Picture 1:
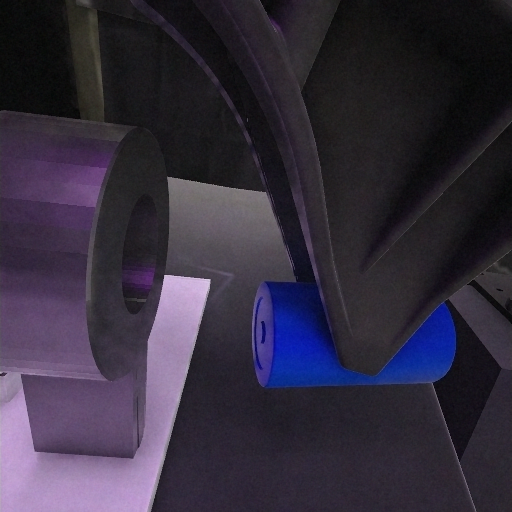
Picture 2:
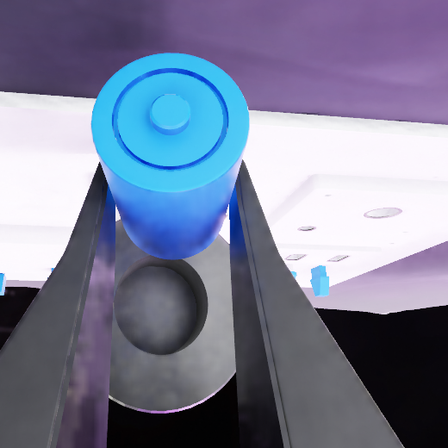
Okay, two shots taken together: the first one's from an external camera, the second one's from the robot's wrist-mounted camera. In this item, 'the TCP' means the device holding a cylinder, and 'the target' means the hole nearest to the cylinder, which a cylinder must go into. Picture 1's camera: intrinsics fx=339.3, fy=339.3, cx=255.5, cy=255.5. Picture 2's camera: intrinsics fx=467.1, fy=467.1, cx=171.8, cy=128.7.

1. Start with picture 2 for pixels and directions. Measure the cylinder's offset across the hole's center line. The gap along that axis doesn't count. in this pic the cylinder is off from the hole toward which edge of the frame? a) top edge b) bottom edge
a

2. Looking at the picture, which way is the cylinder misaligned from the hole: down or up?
Up

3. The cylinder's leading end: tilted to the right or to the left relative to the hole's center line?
right

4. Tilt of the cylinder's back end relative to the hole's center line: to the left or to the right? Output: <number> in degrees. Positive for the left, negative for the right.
+9
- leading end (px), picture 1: (259, 332)
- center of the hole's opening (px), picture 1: (142, 254)
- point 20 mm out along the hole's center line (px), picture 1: (212, 261)
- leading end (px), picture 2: (173, 207)
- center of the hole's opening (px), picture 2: (161, 301)
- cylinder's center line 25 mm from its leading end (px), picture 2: (172, 177)
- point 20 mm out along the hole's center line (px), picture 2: (169, 293)
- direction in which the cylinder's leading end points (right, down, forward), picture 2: [0.01, 0.47, 0.88]
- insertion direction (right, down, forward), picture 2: [-0.14, 0.46, 0.87]
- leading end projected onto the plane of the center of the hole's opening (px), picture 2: (159, 237)
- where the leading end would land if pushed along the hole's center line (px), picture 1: (143, 322)
